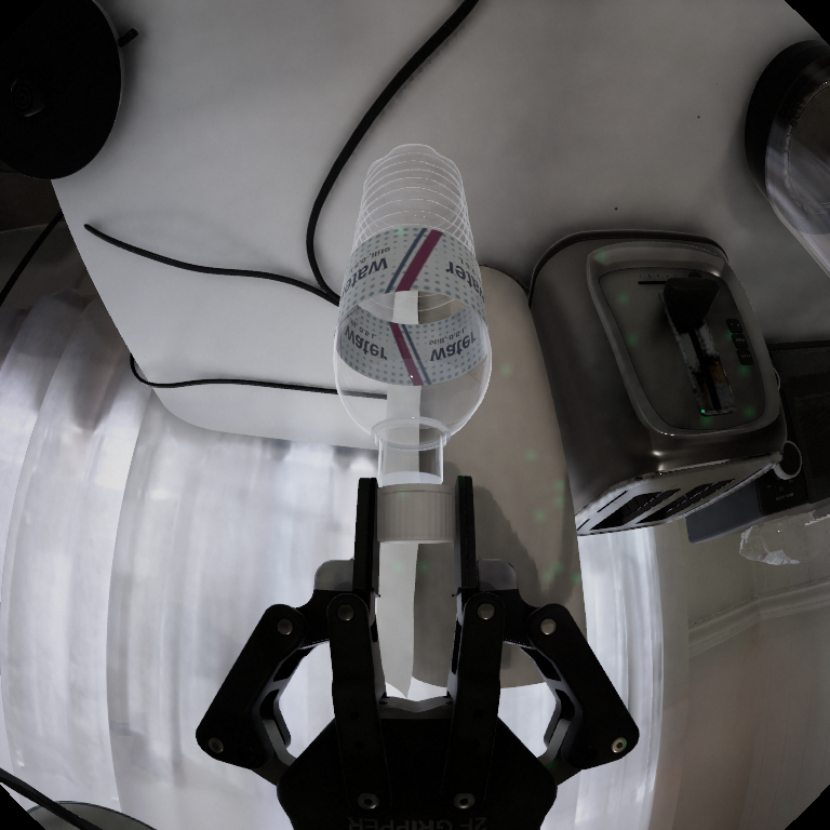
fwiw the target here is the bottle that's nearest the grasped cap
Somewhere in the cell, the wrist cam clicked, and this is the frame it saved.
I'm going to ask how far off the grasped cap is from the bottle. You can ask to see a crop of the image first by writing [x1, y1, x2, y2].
[350, 430, 480, 560]
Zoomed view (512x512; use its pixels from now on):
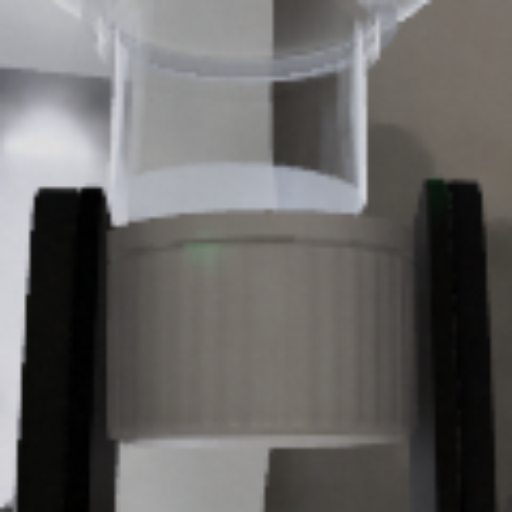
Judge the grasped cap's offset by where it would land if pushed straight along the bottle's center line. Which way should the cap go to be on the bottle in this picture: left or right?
left
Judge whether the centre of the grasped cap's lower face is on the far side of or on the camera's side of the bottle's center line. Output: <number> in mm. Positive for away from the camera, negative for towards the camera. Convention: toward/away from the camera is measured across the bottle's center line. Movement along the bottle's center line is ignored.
5.1
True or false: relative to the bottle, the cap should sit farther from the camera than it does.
False
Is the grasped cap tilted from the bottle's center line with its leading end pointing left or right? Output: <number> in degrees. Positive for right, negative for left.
-0.9
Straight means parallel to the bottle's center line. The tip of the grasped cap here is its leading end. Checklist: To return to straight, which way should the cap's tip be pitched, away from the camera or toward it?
The tip should be pitched 5.1° away from the camera.
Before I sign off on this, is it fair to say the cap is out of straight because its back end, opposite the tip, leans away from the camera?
Yes
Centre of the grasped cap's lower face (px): (258, 239)
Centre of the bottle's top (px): (236, 204)
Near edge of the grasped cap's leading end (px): (260, 209)
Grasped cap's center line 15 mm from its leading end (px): (260, 407)
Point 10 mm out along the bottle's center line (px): (234, 317)
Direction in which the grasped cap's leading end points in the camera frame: [-0.01, -0.93, 0.37]
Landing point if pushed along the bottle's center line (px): (258, 220)
